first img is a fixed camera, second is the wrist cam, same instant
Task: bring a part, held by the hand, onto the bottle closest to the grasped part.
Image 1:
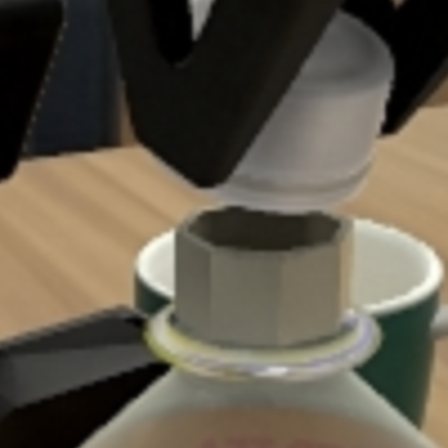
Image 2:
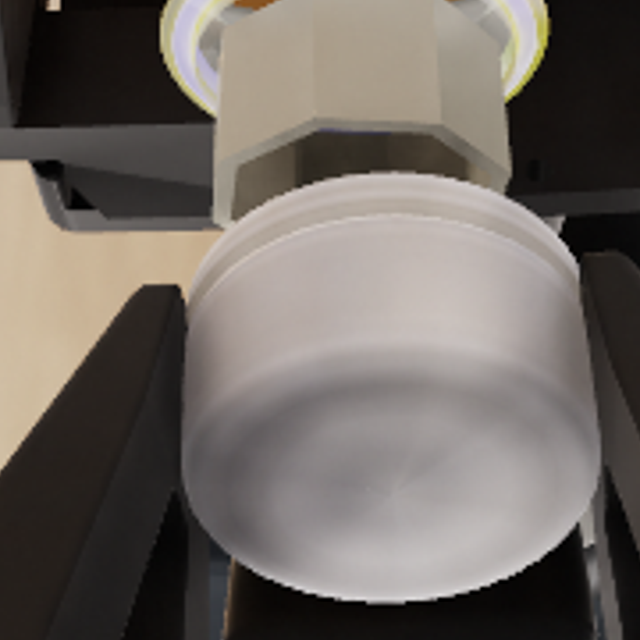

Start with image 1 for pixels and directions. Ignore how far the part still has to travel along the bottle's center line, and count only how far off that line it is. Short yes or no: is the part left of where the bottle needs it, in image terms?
Yes

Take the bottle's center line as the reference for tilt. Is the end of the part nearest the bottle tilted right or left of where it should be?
left

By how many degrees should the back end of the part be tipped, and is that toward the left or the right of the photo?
12.1°, toward the left.

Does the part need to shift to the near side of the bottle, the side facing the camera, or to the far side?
far

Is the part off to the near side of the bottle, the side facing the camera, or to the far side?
near

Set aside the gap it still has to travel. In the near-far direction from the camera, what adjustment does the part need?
Move it farther from the camera.

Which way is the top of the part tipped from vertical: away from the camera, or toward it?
toward

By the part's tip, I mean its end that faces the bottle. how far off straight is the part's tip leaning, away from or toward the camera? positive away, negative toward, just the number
+13.9°
